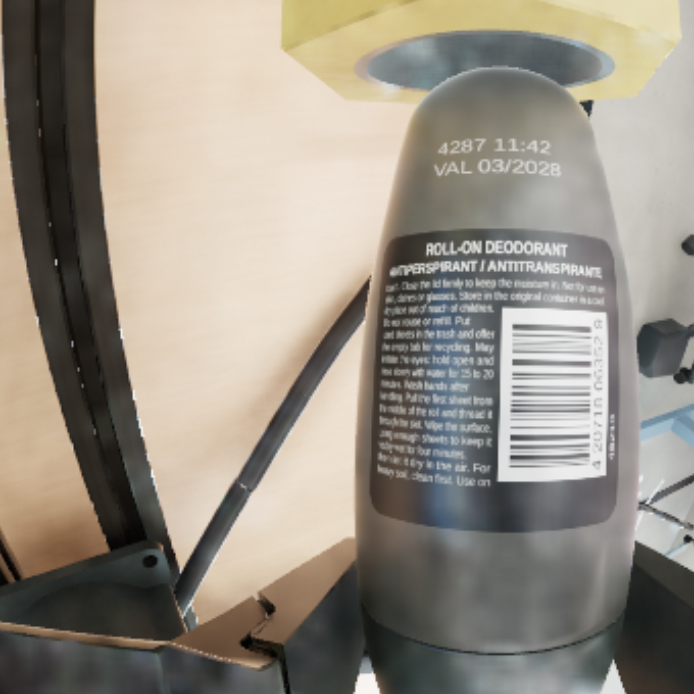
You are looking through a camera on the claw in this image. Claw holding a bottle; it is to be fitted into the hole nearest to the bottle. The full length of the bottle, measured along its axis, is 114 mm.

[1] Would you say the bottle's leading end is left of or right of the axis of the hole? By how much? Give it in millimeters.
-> 2 mm right
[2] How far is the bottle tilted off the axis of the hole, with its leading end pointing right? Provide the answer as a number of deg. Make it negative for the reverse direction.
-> 0
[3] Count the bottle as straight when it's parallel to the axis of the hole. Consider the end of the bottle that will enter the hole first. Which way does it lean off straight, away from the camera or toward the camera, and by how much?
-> Away from the camera, 9°
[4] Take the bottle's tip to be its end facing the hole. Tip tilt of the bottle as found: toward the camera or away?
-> As found, the tip is tilted 9° away from the camera.
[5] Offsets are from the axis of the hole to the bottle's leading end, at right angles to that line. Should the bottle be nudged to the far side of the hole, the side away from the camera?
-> No
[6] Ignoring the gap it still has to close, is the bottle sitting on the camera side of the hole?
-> No
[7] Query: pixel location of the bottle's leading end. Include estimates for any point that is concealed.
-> x=498, y=74
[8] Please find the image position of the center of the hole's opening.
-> x=483, y=66
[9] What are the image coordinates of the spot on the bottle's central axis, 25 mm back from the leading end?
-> x=499, y=219
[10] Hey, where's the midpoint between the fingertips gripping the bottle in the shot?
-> x=483, y=555
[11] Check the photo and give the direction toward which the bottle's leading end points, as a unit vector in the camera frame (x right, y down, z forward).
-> [0.01, -0.98, -0.20]
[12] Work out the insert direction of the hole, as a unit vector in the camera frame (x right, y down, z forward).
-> [-0.01, -0.94, -0.35]
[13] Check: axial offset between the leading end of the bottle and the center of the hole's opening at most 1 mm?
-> Yes
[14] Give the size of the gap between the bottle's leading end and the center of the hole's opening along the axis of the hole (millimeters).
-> 1
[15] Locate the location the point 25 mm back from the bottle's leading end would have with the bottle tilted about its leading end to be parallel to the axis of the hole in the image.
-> x=500, y=222
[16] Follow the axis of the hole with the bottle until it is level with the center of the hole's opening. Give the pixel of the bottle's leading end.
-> x=498, y=71
